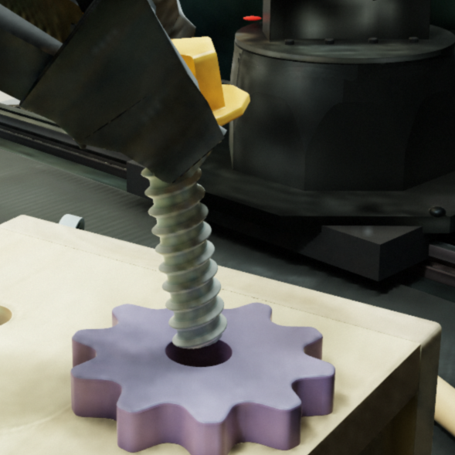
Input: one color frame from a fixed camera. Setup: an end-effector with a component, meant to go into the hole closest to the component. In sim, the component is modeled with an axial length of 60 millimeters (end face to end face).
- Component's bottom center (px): (198,339)
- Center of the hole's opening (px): (198,350)
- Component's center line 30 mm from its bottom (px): (173,200)
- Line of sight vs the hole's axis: 62 deg
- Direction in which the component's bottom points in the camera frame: [0.19, 0.95, 0.25]
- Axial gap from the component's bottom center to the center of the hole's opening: 2.3 mm
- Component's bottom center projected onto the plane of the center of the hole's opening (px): (198,349)
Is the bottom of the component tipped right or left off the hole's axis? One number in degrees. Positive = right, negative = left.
9
